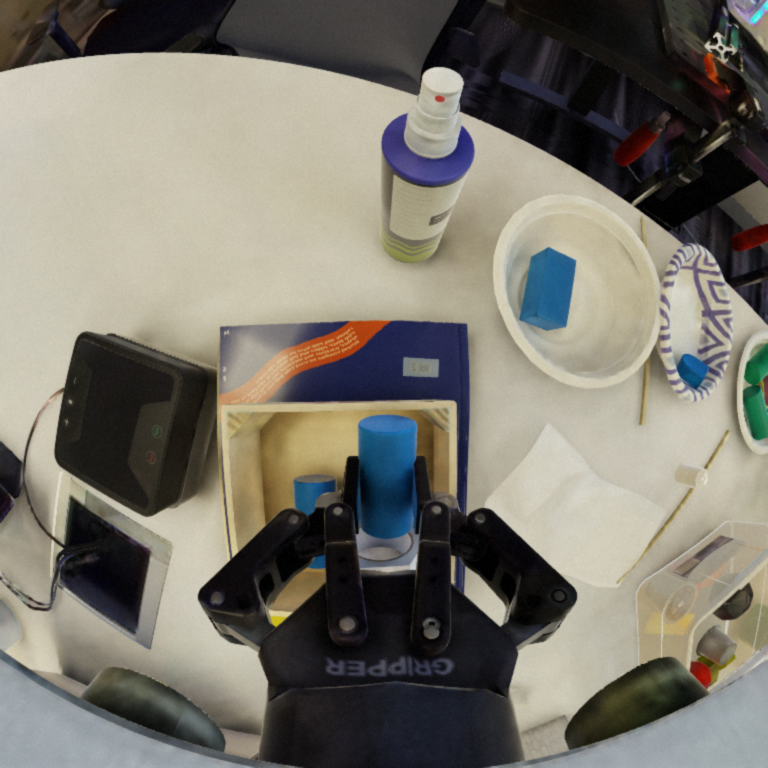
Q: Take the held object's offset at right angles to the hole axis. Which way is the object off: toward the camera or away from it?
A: Away from the camera, 3.8 mm.

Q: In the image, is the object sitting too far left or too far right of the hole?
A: Right

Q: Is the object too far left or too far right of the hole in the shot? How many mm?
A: Right, 3.5 mm

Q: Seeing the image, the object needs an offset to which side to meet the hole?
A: The left
